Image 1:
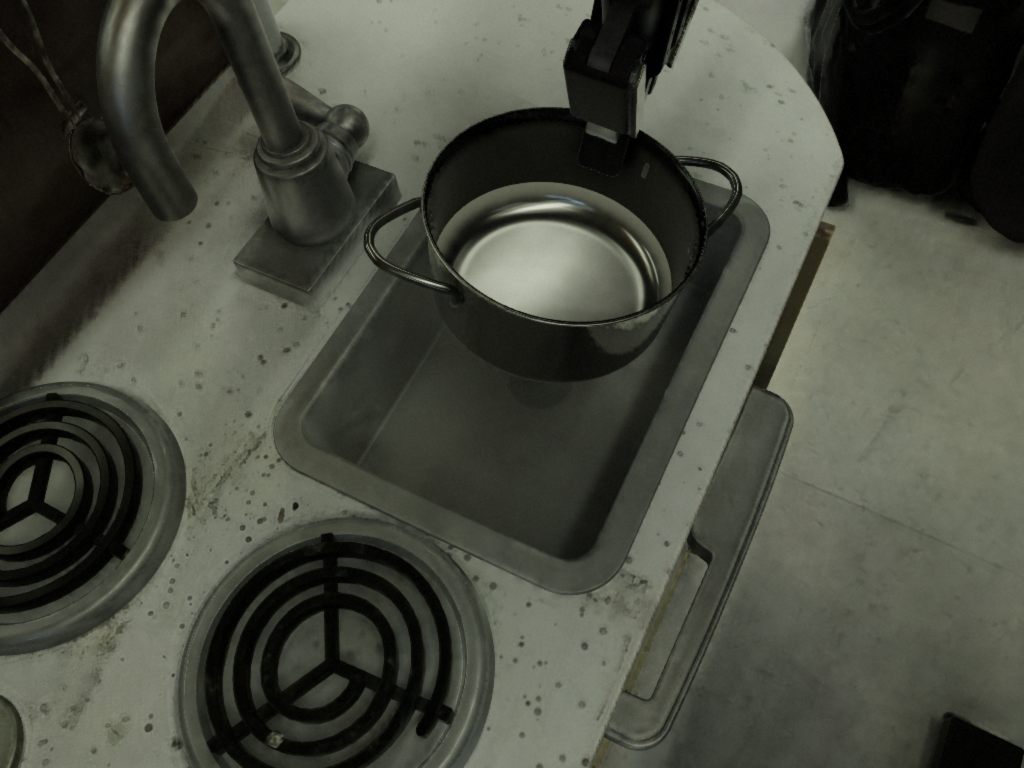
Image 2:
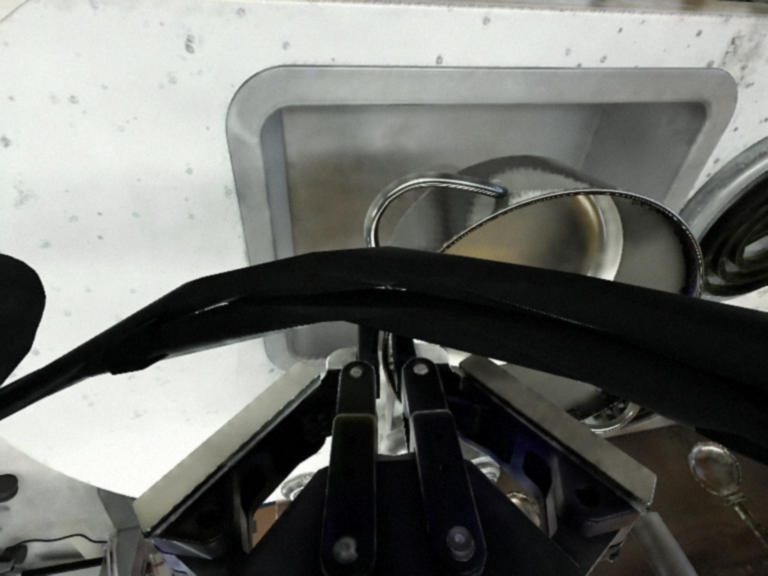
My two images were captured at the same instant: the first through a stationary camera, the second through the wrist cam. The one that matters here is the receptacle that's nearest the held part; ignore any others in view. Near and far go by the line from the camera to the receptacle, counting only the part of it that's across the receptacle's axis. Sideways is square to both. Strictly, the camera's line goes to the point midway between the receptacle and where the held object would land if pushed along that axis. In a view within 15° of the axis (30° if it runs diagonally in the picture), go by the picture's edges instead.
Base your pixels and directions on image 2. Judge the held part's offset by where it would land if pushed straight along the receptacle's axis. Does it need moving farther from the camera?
Yes.
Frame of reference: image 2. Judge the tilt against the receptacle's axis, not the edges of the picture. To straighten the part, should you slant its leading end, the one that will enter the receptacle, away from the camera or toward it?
toward
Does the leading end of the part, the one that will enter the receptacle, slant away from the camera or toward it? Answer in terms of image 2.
away
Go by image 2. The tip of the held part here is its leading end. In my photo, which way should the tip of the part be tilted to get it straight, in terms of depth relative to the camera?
Toward the camera
